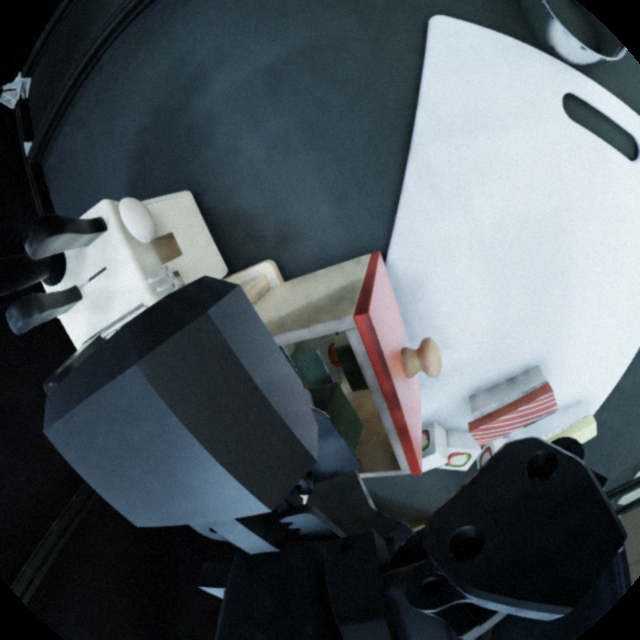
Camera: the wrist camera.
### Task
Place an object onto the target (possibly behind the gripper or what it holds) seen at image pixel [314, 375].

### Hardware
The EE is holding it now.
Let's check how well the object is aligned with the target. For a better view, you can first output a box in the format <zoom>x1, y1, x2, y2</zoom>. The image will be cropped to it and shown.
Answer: <zoom>260, 310, 410, 460</zoom>
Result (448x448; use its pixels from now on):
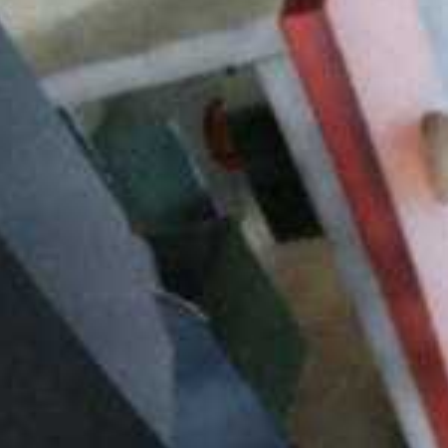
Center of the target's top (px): [163, 196]
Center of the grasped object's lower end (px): [196, 295]
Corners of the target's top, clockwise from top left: [86, 141], [172, 121], [237, 248], [155, 260]
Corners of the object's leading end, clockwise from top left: [79, 240], [235, 211], [314, 345], [164, 360]
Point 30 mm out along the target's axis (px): [123, 290]
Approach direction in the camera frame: [0.25, -0.47, 0.84]
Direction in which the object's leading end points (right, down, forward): [0.33, -0.48, 0.81]
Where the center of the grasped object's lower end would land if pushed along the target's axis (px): [223, 212]
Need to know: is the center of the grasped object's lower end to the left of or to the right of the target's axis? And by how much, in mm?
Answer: Right, 13.8 mm
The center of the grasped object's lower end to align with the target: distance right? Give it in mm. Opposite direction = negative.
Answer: -13.8
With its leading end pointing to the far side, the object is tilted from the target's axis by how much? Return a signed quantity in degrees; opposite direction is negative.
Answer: -2
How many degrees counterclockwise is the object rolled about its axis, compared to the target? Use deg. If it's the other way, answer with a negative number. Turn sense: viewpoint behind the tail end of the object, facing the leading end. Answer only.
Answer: 5
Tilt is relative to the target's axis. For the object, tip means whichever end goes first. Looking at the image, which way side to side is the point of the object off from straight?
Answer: Right
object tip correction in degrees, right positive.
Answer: -5
